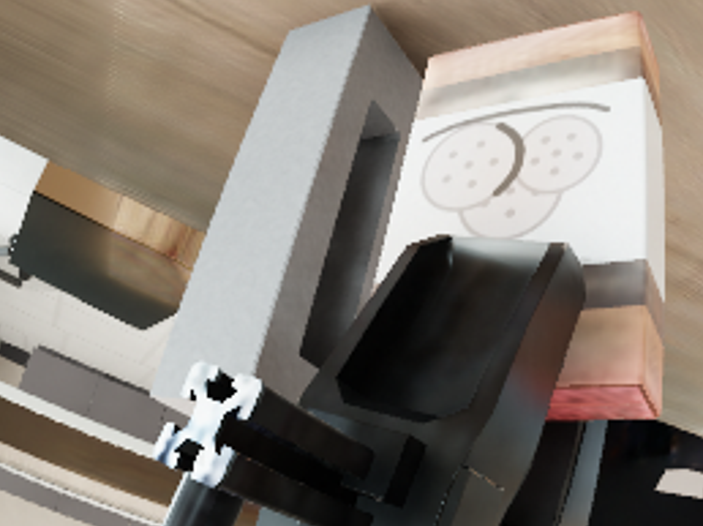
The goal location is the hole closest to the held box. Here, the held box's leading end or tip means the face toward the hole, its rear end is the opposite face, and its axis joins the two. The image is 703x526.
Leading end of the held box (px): (413, 217)
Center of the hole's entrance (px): (356, 229)
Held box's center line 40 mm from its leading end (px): (618, 190)
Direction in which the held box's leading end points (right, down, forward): [-0.86, 0.12, 0.49]
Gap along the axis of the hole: 34.4 mm
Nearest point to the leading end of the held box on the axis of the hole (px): (478, 214)
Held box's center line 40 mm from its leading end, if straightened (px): (617, 189)
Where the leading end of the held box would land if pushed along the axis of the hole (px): (278, 235)

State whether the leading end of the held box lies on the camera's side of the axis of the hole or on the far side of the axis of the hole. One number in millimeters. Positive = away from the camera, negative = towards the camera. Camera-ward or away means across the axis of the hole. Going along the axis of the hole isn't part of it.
-30.4

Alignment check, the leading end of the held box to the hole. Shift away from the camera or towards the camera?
Away

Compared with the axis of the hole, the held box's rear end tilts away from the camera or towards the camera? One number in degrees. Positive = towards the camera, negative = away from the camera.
-0.7

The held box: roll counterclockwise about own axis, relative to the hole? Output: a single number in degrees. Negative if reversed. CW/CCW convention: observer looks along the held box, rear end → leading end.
-0.7
